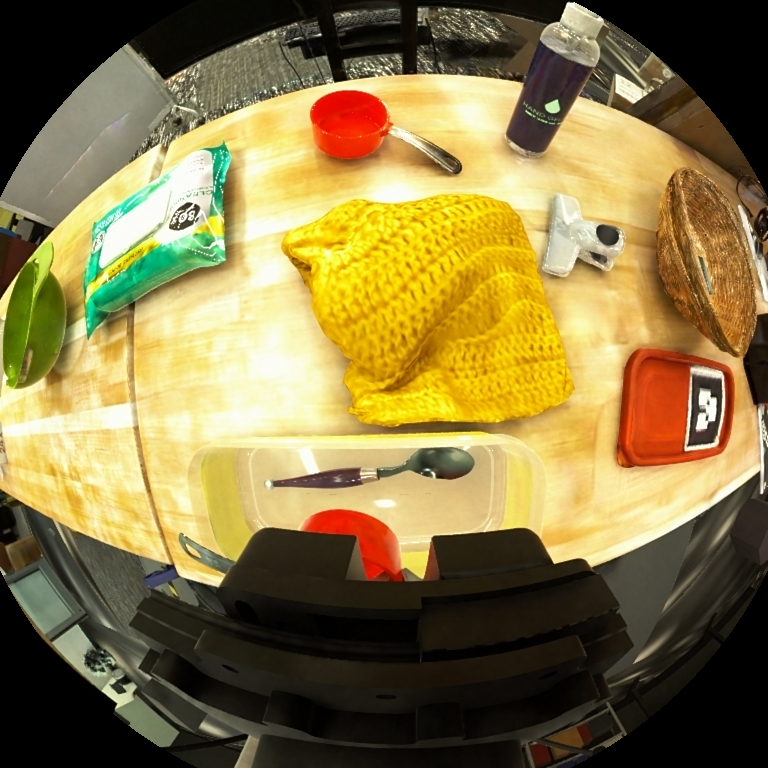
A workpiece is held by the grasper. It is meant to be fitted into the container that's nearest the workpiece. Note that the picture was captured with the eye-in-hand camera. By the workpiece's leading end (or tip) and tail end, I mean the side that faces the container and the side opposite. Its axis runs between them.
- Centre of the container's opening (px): [352, 535]
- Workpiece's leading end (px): [348, 546]
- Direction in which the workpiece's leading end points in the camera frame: [0.05, -0.25, 0.97]
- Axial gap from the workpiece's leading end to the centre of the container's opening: 10 mm
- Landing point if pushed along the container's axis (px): [351, 538]

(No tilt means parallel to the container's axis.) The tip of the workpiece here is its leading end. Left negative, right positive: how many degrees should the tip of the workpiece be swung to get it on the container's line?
5°

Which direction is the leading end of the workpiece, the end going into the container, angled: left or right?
left

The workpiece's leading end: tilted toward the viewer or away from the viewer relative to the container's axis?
Toward

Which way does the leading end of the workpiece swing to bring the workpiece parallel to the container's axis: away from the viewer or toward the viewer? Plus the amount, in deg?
Away, 13 deg

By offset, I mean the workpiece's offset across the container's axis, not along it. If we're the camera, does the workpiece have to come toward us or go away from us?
toward us

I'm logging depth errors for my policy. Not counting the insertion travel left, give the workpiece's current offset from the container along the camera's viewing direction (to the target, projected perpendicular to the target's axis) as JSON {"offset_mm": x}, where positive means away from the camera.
{"offset_mm": 2}
